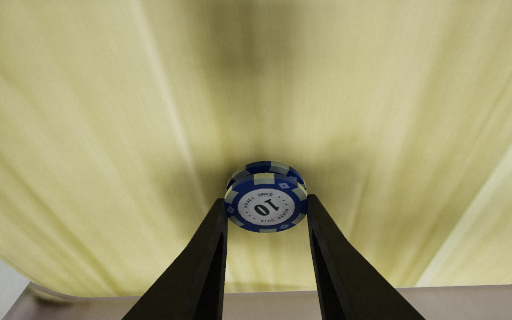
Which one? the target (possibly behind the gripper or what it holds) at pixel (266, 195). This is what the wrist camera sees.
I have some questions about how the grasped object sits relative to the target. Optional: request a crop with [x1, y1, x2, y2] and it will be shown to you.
[180, 110, 340, 270]
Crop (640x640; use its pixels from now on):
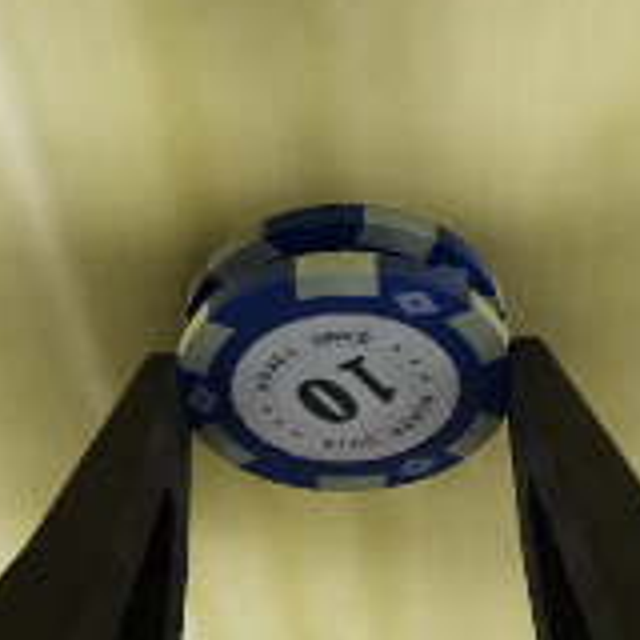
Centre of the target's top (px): (344, 341)
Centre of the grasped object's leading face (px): (344, 372)
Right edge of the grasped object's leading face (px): (511, 370)
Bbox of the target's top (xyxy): [185, 223, 505, 439]
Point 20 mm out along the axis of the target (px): (347, 477)
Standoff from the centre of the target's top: 6 mm
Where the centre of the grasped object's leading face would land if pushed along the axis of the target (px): (343, 337)

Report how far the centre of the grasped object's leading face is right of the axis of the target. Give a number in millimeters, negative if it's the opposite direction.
0
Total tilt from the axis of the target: 0°
